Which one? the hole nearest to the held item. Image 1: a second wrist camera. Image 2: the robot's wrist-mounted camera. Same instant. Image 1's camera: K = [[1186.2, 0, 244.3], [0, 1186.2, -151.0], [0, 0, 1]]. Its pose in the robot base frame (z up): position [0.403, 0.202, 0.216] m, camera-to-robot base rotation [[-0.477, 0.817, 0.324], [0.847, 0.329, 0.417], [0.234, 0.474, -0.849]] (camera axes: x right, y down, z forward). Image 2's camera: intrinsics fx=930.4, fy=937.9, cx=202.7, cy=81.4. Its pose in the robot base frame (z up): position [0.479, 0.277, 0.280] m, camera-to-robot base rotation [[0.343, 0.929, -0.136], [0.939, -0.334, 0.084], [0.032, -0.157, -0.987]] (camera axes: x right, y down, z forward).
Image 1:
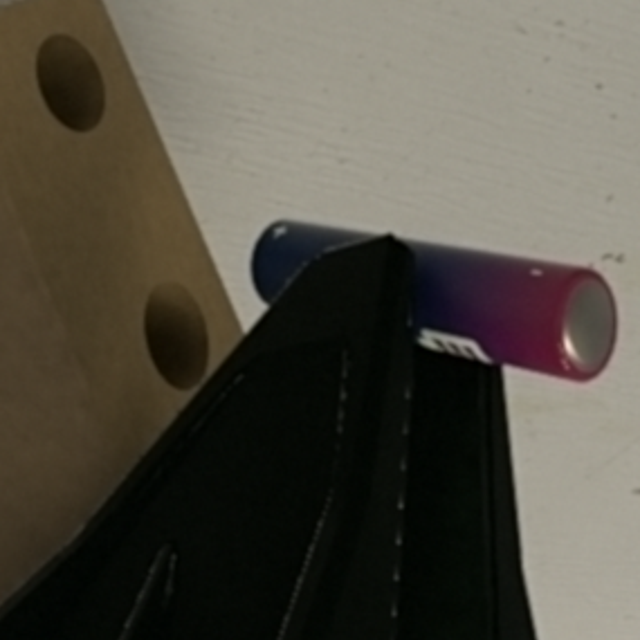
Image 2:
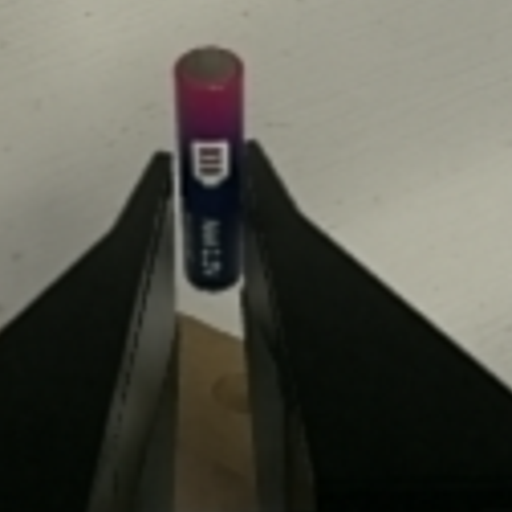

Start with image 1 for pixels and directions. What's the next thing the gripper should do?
Swing the held item's rear end 18 degrees up in the image and 20 degrees farther from the camera, pivoting on its leading end. Shift the held item 5.0 mm down in the image and 6.1 mm farther from the camera. Then push it straight in.
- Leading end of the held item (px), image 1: [272, 261]
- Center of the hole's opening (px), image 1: [177, 334]
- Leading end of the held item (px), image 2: [214, 276]
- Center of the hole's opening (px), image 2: [250, 392]
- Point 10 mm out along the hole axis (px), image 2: [255, 339]
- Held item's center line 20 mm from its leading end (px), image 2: [211, 191]
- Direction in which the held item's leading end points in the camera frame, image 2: [0.02, 0.79, 0.62]
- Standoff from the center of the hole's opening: 20.8 mm
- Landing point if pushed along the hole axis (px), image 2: [205, 388]
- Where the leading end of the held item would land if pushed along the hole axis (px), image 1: [140, 303]
